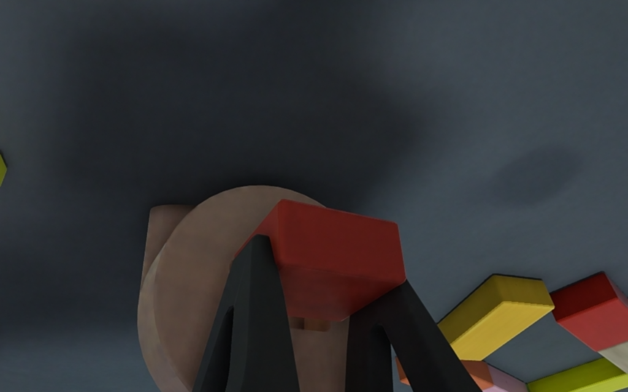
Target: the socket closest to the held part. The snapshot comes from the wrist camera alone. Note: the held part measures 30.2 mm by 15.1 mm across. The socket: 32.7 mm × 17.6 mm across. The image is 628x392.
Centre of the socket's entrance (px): (281, 296)
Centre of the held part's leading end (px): (288, 289)
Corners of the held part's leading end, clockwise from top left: (232, 253), (337, 270), (341, 323), (230, 311)
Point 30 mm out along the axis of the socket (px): (329, 265)
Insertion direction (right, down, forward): [-0.45, 0.41, 0.79]
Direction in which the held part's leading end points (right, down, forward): [-0.45, 0.49, 0.75]
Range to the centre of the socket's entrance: 15.2 cm
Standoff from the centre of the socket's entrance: 17.8 mm
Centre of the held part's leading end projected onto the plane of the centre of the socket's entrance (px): (262, 305)

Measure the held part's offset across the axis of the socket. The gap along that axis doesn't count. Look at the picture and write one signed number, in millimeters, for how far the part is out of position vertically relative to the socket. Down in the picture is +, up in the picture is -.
+3.4 mm

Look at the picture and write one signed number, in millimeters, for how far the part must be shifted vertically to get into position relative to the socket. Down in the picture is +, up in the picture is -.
-3.4 mm

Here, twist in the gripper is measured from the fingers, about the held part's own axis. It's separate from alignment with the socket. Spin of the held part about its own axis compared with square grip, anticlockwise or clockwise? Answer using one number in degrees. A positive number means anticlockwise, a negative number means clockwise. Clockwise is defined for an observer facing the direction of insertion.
0

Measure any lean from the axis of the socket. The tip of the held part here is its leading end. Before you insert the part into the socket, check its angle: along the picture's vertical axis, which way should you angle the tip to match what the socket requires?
Up

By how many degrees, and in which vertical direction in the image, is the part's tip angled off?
5° down
